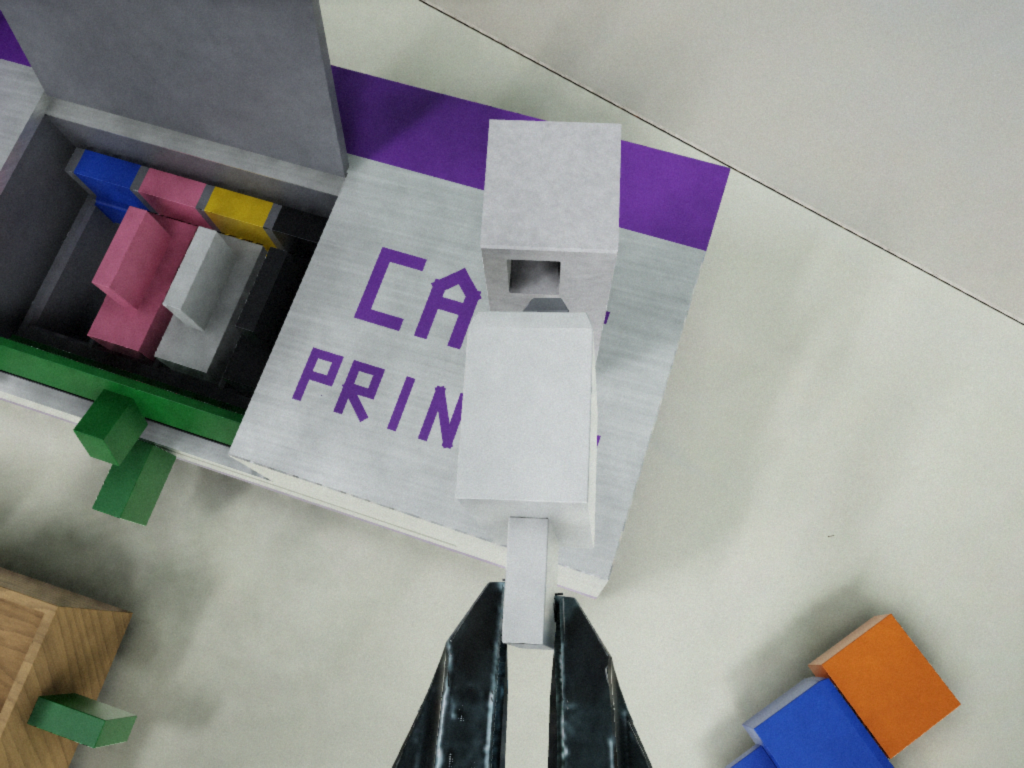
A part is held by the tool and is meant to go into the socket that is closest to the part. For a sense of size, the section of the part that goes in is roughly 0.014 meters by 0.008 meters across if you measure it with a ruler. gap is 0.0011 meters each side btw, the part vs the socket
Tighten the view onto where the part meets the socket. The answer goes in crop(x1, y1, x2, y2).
crop(400, 120, 920, 640)
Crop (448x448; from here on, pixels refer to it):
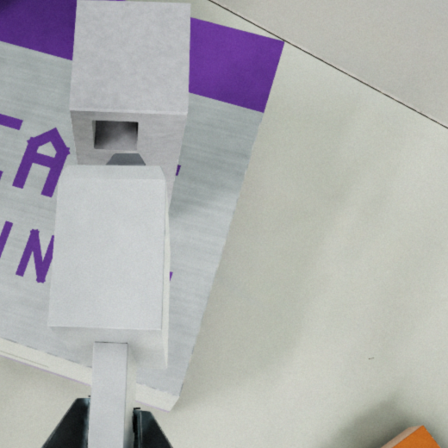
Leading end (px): (128, 163)
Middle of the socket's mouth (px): (115, 136)
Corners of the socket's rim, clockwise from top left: (91, 120), (138, 121), (136, 150), (94, 149)
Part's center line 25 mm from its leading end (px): (123, 278)
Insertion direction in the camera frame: [0.06, -0.96, 0.29]
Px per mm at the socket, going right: 4.4
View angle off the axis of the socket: 66°
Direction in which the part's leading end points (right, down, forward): [0.06, -0.95, 0.31]
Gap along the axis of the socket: 9.9 mm
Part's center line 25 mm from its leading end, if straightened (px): (122, 278)
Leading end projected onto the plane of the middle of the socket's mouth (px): (130, 120)

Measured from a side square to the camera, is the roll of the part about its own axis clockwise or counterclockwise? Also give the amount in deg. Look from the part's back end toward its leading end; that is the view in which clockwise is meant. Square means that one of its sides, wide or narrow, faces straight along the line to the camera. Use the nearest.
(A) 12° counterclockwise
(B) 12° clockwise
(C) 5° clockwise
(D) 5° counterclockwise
D

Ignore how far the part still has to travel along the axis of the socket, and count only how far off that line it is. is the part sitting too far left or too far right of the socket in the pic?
too far right

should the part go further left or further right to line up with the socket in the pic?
further left

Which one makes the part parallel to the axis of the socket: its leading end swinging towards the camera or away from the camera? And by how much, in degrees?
1° towards

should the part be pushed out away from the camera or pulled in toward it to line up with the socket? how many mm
pushed out away from the camera, 8.9 mm

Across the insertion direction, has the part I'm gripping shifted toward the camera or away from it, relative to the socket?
It has shifted toward the camera.
